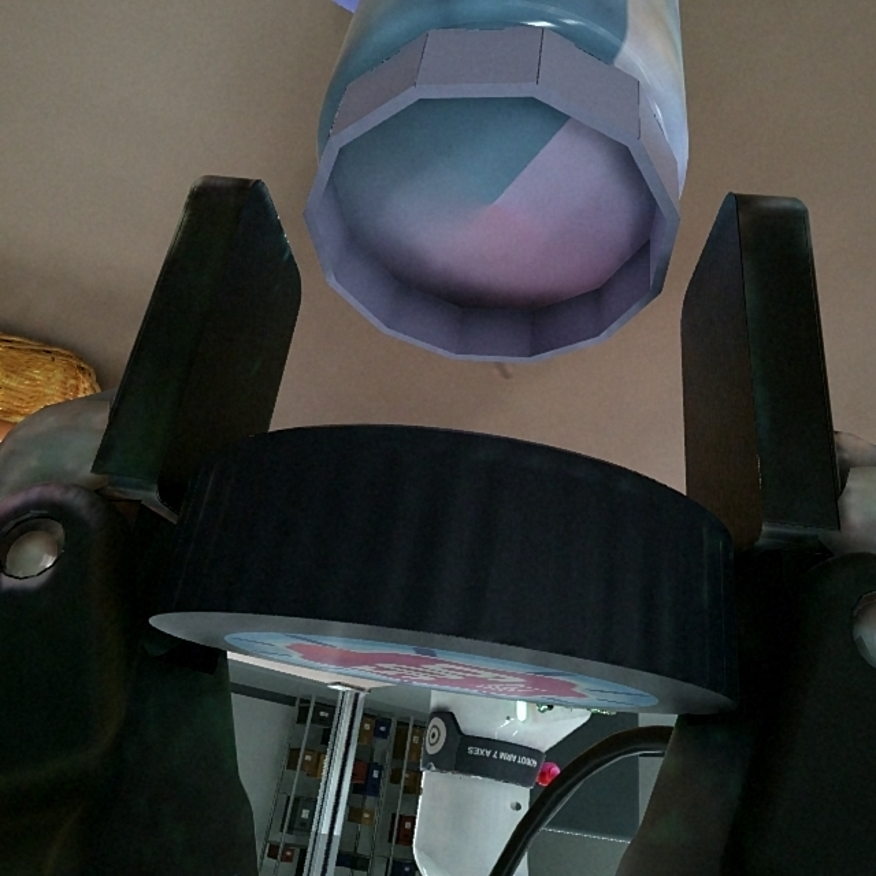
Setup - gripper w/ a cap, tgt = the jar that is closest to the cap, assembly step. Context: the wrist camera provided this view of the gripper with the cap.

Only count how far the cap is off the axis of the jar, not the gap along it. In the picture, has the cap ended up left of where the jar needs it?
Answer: No
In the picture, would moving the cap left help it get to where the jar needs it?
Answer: Yes
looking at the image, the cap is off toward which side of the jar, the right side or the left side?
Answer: the right side
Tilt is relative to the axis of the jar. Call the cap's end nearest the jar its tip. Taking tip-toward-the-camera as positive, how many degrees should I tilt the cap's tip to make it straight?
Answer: -6 degrees
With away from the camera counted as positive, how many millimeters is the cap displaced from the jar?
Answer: 2.8 mm
